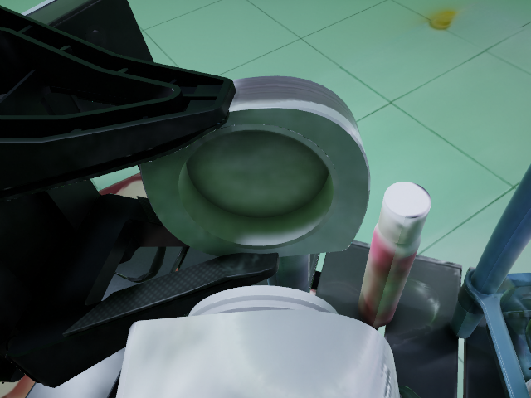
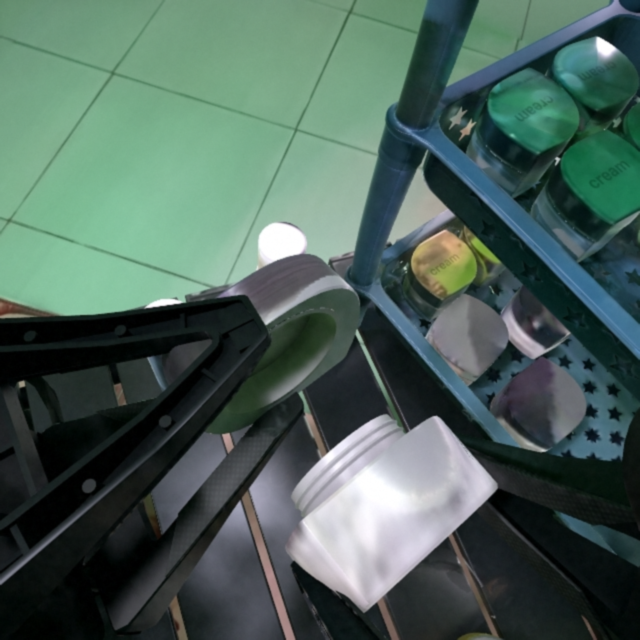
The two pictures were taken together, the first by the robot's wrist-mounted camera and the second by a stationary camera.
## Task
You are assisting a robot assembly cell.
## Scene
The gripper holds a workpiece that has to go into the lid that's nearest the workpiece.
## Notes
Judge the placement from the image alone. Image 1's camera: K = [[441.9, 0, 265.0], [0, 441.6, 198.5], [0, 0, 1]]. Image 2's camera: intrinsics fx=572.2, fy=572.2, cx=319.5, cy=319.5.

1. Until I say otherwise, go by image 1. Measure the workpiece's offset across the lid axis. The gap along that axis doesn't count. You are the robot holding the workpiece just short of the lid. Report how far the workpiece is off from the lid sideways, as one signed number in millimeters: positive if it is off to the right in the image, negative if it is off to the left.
+4 mm
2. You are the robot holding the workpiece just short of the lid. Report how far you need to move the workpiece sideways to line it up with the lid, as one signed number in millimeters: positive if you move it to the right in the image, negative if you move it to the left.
-4 mm
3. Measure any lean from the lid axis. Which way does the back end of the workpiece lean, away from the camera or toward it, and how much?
Away from the camera, 3.1 degrees.
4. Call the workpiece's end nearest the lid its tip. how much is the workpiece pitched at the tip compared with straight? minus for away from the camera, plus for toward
+3.1°
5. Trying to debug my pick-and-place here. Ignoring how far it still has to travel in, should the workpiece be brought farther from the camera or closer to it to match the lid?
Closer
